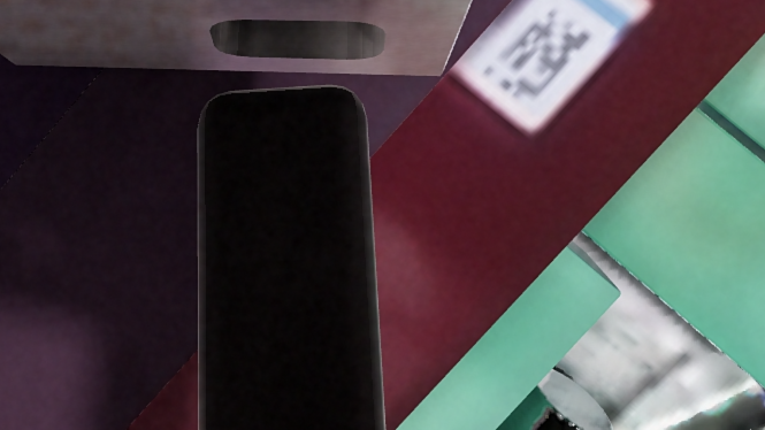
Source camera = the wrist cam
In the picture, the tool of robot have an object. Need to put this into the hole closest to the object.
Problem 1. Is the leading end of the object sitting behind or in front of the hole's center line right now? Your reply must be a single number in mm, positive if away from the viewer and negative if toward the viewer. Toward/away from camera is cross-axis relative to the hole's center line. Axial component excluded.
+4.0
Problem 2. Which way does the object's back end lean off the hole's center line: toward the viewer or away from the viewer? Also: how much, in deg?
9 degrees toward
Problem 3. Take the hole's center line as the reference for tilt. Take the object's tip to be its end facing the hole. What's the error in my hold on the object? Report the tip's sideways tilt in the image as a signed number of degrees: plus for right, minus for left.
-4°
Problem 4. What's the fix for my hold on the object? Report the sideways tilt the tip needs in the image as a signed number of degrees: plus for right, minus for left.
4°
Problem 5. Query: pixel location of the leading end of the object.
[281, 99]
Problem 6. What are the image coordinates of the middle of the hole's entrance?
[296, 40]
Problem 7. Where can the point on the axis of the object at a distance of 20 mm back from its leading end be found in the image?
[285, 237]
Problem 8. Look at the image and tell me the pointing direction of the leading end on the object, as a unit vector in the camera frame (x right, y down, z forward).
[-0.04, -0.93, 0.38]
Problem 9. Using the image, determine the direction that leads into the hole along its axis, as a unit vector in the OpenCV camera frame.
[0.04, -0.97, 0.24]
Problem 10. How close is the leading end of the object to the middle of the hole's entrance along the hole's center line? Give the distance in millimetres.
7.7 mm
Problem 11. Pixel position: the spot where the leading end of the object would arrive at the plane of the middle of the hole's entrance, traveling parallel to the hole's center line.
[283, 48]
